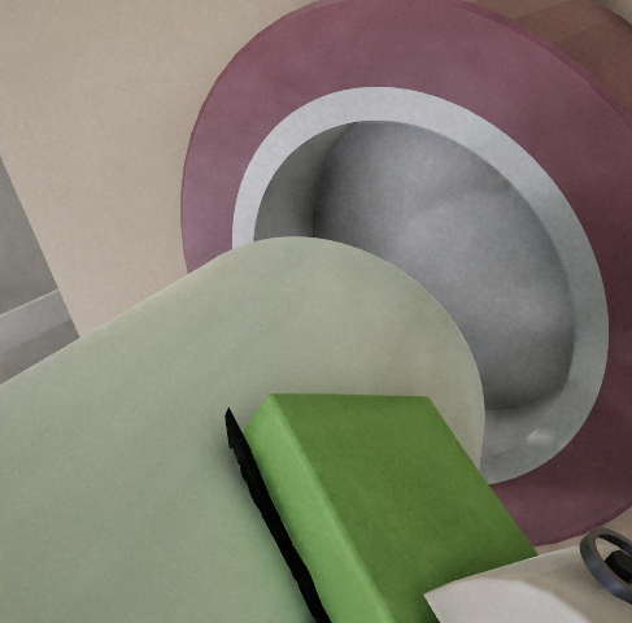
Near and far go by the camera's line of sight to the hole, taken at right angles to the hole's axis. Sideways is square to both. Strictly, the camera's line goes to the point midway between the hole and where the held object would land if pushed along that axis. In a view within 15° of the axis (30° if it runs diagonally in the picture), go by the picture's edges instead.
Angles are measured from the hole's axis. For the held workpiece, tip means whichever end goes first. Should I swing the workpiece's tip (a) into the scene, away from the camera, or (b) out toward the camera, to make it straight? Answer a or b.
b
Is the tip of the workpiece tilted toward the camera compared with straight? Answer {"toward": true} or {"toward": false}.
{"toward": false}
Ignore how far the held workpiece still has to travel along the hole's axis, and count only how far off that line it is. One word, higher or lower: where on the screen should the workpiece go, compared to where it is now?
higher
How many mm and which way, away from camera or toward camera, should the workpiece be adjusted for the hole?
14.5 mm toward the camera.
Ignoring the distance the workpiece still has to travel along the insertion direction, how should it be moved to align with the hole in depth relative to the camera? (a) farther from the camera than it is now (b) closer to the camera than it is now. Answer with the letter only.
b
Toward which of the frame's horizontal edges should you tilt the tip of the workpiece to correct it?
Toward the bottom edge
